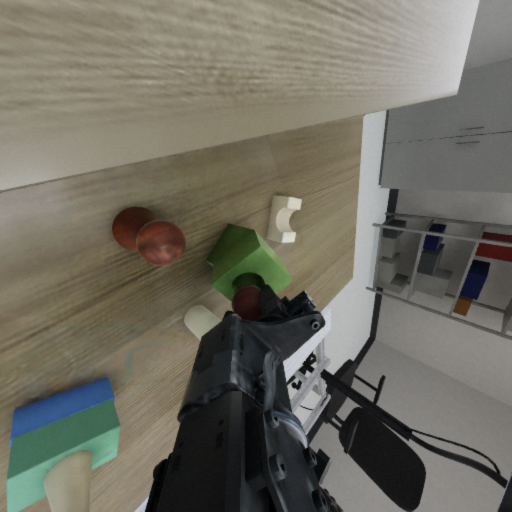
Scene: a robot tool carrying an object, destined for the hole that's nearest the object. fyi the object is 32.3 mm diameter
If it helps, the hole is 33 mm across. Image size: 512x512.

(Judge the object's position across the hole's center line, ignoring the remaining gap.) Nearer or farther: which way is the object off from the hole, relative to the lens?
Farther
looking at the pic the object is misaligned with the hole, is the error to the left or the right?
to the left
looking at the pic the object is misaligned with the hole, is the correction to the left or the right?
to the right
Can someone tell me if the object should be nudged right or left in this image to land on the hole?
It should be nudged right.
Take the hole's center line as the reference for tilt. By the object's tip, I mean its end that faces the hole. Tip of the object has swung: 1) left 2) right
1
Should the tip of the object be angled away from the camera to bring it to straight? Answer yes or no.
yes
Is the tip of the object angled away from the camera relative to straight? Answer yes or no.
no
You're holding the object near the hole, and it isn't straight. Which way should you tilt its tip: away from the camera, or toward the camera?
away
